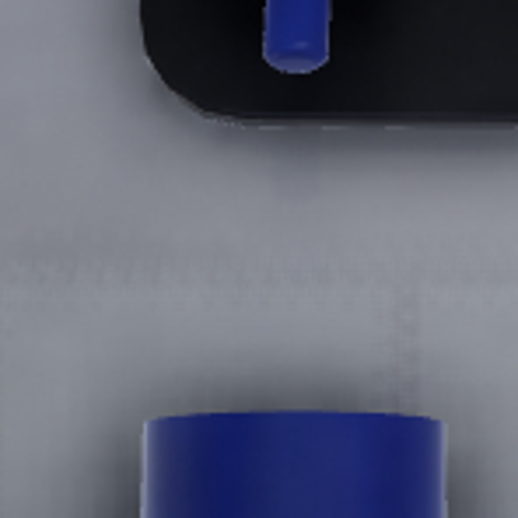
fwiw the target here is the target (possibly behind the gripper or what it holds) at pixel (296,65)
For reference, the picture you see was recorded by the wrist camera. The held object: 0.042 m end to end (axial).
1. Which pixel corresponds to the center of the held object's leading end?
(294, 425)
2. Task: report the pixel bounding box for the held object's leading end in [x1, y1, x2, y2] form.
[144, 411, 445, 436]
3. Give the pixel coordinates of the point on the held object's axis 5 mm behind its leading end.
(294, 509)
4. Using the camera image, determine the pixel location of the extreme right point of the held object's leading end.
(444, 424)
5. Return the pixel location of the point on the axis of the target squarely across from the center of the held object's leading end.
(291, 418)
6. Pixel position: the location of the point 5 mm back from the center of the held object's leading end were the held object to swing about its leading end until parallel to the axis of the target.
(293, 508)
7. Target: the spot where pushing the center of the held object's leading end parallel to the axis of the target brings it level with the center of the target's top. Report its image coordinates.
(298, 82)
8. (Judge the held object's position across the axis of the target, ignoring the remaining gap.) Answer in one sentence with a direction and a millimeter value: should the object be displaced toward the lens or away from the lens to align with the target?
It should be displaced 3 mm toward the lens.
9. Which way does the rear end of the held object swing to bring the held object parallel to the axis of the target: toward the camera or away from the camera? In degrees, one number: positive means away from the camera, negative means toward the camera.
-2
